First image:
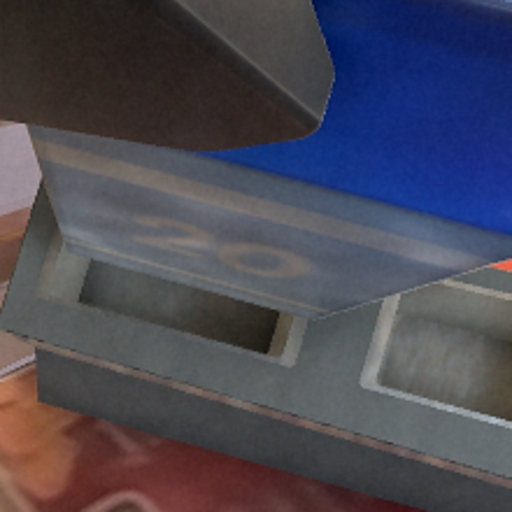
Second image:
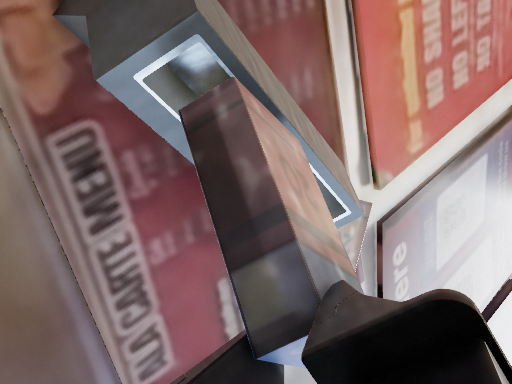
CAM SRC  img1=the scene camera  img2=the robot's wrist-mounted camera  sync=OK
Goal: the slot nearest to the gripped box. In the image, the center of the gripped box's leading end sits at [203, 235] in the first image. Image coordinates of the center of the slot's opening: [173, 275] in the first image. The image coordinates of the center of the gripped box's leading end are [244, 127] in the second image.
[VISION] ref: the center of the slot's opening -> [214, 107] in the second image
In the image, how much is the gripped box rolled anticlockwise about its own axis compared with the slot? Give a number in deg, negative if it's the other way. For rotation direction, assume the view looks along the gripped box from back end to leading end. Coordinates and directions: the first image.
0.8
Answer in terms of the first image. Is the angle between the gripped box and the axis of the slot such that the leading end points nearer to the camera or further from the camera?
Further
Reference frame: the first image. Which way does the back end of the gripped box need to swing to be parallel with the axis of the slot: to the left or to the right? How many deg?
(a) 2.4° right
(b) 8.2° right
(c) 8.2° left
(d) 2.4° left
c
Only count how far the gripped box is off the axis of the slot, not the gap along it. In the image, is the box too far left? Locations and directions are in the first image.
No
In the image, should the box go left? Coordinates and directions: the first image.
Yes
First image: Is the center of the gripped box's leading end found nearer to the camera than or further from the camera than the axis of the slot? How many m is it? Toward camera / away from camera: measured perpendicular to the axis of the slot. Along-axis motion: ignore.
Further, 0.005 m
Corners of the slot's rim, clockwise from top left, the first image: [76, 199], [312, 254], [281, 358], [46, 294]
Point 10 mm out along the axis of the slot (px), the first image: [172, 263]
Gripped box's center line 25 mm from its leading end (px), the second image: [265, 184]
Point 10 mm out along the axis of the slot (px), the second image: [220, 126]
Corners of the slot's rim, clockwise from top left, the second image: [140, 80], [199, 41], [277, 131], [227, 160]
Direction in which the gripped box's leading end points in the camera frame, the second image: [-0.30, -0.83, 0.48]
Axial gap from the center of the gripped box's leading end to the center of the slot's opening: 0.012 m
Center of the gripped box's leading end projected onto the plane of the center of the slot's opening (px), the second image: [236, 105]
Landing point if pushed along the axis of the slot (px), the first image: [202, 252]
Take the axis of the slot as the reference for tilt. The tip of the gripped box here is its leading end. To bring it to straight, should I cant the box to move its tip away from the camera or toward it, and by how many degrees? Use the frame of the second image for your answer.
Tip away from the camera, 8.7°
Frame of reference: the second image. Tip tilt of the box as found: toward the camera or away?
As found, the tip is tilted 8.7° toward the camera.
